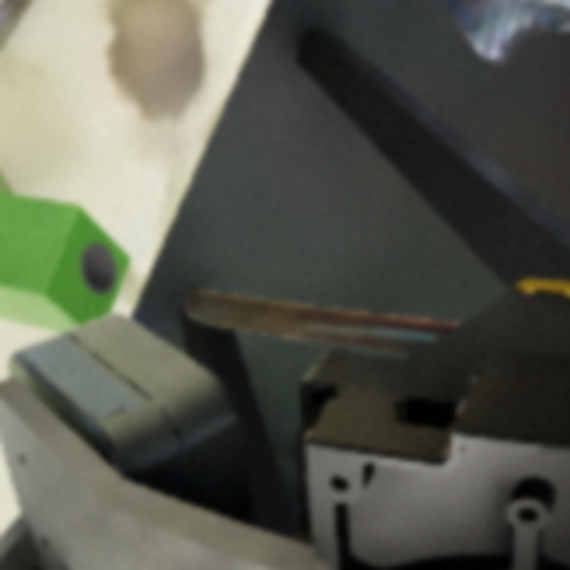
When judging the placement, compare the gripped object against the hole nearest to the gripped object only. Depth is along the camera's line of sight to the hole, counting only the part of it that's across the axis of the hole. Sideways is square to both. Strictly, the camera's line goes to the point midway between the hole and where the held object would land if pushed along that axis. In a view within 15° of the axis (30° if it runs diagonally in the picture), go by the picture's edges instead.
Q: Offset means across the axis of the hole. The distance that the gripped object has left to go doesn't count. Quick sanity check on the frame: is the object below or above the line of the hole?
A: Below

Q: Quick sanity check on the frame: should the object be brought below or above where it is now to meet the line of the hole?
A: Above
